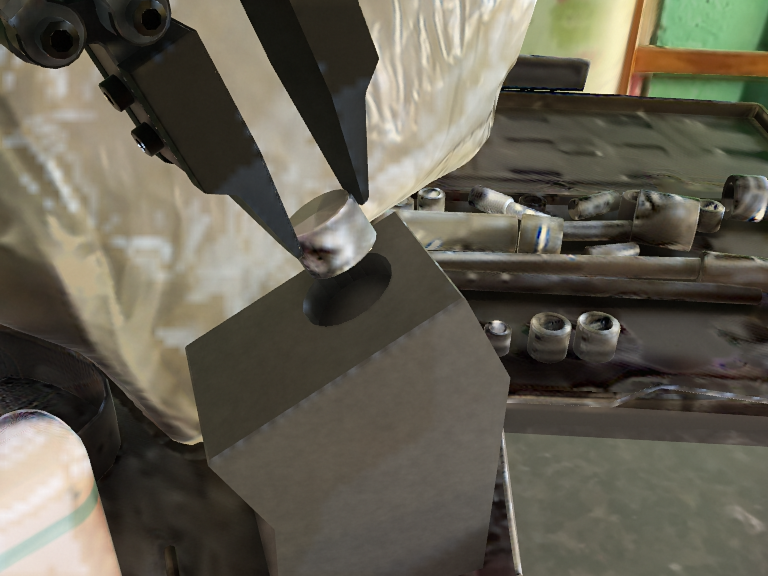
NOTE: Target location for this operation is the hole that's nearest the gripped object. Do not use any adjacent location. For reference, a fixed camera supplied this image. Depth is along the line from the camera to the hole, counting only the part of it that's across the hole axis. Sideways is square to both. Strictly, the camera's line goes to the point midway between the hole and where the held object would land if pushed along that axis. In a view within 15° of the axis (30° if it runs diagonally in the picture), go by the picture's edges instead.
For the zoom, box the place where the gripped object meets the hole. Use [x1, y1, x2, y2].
[240, 220, 440, 420]
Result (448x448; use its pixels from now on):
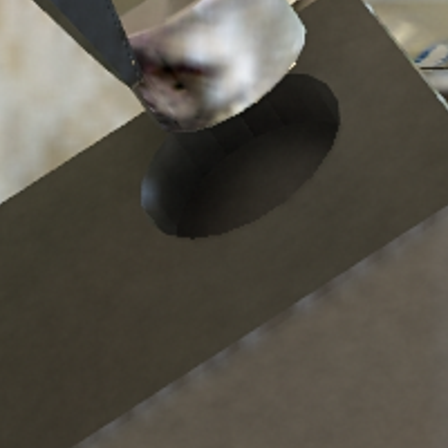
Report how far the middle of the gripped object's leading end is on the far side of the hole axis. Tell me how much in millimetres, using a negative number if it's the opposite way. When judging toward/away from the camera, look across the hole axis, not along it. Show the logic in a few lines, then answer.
Leading end at [230, 76], hole at [238, 152]
Gap along the axis ≈ 5.0 mm
Pushed straight in, it lands at [253, 110]
Its miss has a component of 26.4 px farther from the camera
Scale that way ≈ 5.43 px/mm
Offset = 26.4 / 5.43 = 4.9 mm
Final answer: 4.9
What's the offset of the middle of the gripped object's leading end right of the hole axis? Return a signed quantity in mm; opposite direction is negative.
3.7
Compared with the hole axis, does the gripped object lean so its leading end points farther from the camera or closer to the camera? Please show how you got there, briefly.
Leading end at [230, 76]
10 mm back along its center line: [179, 0]
If it were straight, that would be at [183, 5]
The difference has a component of 6.7 px farther from the camera
At about 4.96 px/mm, that's 6.7 / 4.96 = 1.4 mm
Its back end leans asin(1.4 / 10) = 8° that way, so its leading end points closer to the camera
Final answer: Closer
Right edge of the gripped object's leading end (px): [305, 26]
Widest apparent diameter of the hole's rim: 225 px
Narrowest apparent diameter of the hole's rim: 126 px
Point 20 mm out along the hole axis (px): [139, 9]
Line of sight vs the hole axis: 56°
